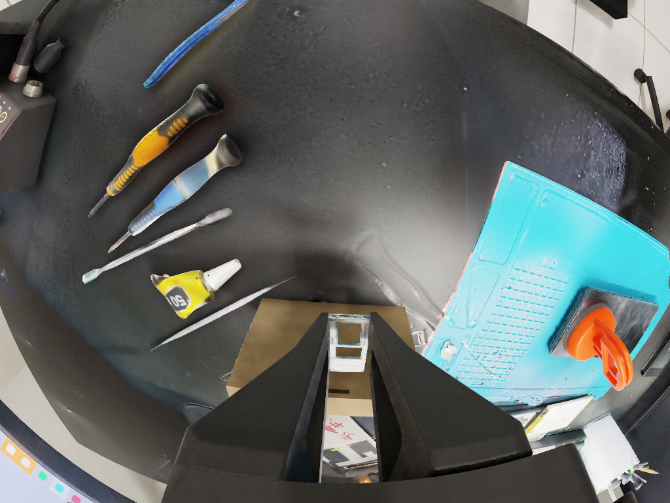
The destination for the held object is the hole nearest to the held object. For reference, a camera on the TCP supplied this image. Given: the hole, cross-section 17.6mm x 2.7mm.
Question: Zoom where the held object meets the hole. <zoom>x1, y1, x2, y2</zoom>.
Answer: <zoom>270, 260, 430, 420</zoom>
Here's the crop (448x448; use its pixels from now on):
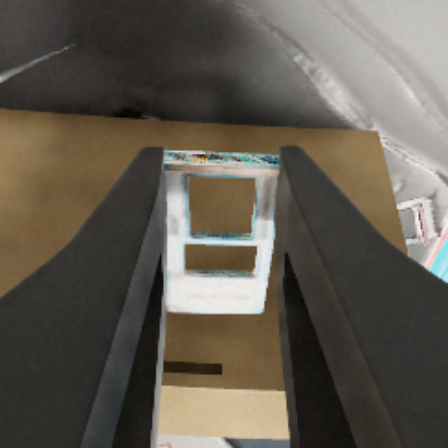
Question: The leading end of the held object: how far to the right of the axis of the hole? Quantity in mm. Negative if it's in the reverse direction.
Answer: +6.3
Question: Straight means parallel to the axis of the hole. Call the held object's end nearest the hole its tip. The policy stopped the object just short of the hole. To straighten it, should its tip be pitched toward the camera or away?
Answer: Its tip should be pitched toward the camera.
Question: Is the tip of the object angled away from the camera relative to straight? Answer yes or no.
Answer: yes
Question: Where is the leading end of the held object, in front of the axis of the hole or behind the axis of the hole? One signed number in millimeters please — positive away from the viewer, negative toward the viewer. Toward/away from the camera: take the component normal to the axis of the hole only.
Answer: -0.5
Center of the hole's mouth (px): (172, 366)
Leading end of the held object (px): (214, 311)
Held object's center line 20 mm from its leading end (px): (220, 238)
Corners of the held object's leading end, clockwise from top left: (166, 306), (261, 309), (261, 315), (165, 312)
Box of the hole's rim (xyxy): [122, 357, 222, 375]
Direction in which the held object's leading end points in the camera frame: [-0.02, 0.82, 0.57]
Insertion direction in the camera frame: [-0.04, 0.90, 0.43]
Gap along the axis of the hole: 16.5 mm
